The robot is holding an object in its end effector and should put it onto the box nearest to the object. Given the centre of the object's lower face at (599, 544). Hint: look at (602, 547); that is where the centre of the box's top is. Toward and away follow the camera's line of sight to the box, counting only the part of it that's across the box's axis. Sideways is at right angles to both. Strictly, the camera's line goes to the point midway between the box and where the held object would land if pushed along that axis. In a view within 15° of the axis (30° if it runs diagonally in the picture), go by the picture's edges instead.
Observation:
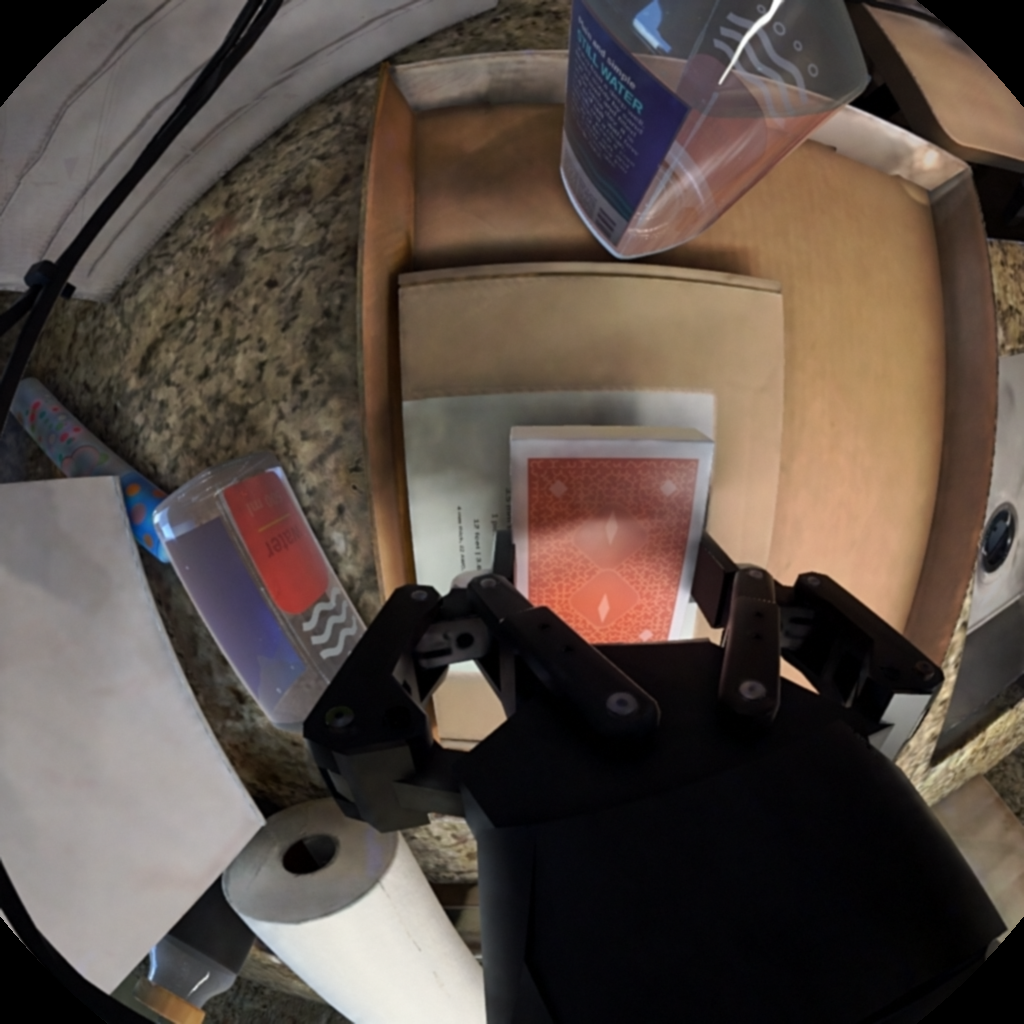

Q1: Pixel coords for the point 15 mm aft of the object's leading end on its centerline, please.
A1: (606, 564)
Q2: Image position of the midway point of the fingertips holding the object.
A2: (598, 545)
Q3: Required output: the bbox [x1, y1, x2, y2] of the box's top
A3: [397, 271, 783, 747]
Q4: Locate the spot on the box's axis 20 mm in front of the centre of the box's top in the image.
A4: (608, 565)
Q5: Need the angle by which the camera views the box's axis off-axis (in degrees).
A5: 21°
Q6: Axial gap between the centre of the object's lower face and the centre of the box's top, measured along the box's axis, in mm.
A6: 15.4 mm
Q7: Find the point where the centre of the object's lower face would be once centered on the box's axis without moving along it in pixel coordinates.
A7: (606, 561)
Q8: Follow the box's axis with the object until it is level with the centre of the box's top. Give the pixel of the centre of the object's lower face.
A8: (595, 532)
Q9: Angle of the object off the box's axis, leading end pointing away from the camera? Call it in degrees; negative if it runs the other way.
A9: -9
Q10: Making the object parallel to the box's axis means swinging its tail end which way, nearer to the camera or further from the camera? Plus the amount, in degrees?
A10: Nearer, 9°
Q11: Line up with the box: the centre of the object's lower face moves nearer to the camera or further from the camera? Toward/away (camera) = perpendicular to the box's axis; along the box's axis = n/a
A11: Further
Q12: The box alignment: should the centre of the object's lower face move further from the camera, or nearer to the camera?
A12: Further
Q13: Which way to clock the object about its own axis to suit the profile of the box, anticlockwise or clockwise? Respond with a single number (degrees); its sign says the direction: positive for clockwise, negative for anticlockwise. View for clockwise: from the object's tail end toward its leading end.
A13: -1
